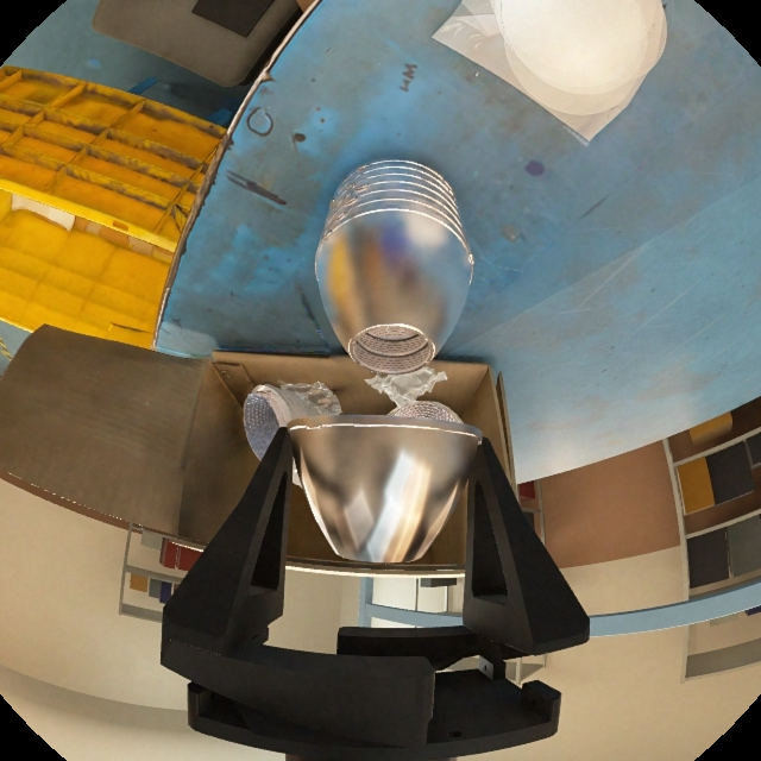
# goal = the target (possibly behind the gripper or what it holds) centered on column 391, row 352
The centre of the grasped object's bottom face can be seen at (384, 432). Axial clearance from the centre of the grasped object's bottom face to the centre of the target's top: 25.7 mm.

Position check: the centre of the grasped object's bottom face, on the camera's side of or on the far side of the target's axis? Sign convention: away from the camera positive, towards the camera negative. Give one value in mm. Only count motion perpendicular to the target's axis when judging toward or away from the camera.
15.0
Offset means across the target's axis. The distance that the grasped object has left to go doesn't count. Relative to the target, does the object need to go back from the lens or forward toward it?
Forward toward the lens, 15.0 mm.
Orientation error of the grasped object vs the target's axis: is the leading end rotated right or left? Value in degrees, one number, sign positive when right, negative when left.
0
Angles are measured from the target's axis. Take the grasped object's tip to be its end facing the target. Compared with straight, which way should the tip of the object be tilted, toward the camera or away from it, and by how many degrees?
Away from the camera, 14°
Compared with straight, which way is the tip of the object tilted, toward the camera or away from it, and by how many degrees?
Toward the camera, 14°
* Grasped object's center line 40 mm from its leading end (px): (379, 540)
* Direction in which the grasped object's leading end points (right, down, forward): [0.05, -0.96, 0.28]
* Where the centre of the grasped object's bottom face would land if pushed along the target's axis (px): (386, 373)
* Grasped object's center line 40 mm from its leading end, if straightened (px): (379, 542)
